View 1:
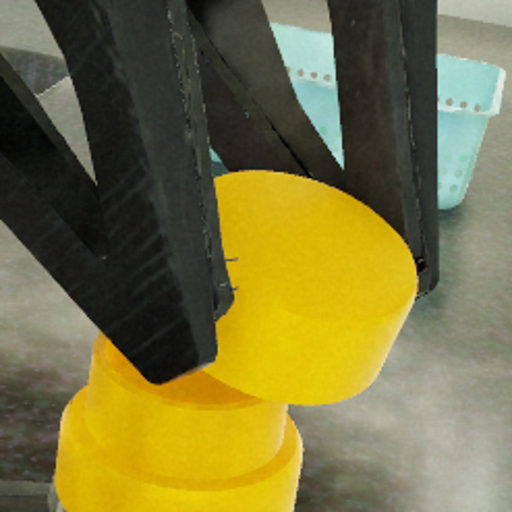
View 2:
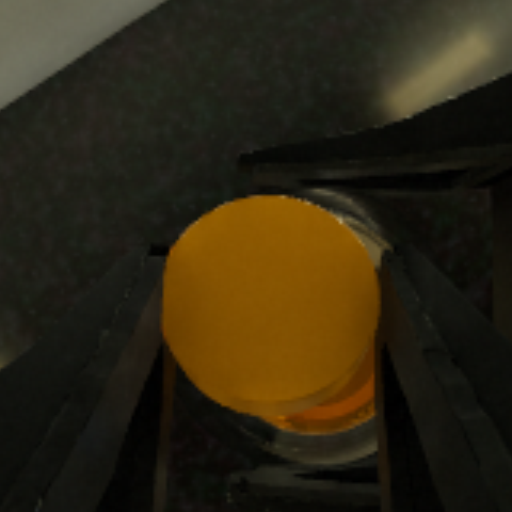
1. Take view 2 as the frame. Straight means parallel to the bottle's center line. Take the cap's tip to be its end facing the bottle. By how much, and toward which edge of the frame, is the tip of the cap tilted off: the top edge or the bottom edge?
14° toward the bottom edge
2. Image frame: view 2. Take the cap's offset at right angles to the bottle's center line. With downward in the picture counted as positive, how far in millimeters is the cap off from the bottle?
-5 mm
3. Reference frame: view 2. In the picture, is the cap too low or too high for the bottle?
It's too high in the picture.
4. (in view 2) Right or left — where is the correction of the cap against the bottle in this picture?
Right
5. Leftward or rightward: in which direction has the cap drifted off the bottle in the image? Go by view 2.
Leftward
